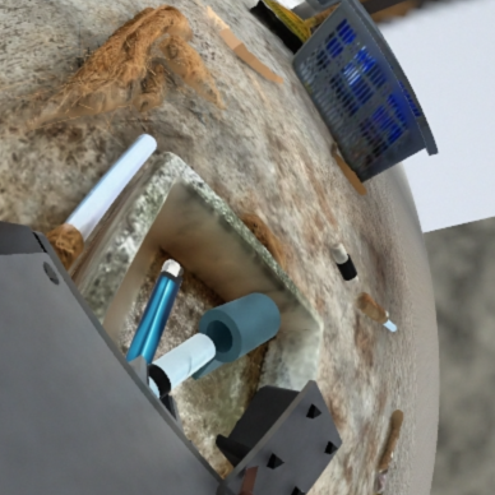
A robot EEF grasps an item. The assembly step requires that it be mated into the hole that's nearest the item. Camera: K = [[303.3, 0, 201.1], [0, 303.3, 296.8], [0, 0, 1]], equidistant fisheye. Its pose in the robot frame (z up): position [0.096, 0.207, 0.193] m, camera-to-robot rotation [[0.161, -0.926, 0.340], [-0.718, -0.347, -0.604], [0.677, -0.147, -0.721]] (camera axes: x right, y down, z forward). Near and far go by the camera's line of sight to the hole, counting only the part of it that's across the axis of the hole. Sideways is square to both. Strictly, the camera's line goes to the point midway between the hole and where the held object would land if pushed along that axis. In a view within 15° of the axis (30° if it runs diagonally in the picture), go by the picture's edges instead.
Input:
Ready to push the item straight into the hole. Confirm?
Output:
No. Swing the item's rear end 8° up in the image, pivoting on its leading end. Shift the item 1.2 mm up in the image and 12.1 mm towards the camera. Then push it straight in.
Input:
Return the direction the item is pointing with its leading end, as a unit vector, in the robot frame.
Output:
[0.65, -0.76, -0.06]
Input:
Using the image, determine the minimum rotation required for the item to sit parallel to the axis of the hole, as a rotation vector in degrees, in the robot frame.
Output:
[-3, -2, -7]
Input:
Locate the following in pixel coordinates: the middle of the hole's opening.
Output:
(219, 336)
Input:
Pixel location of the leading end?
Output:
(203, 346)
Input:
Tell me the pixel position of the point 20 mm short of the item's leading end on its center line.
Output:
(183, 360)
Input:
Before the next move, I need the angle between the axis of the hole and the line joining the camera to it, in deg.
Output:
46
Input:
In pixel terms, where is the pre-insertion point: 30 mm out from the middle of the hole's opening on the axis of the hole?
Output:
(184, 353)
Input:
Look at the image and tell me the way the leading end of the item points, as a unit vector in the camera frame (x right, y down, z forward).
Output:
[0.61, -0.33, 0.72]
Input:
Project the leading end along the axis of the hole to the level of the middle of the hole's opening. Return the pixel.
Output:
(208, 344)
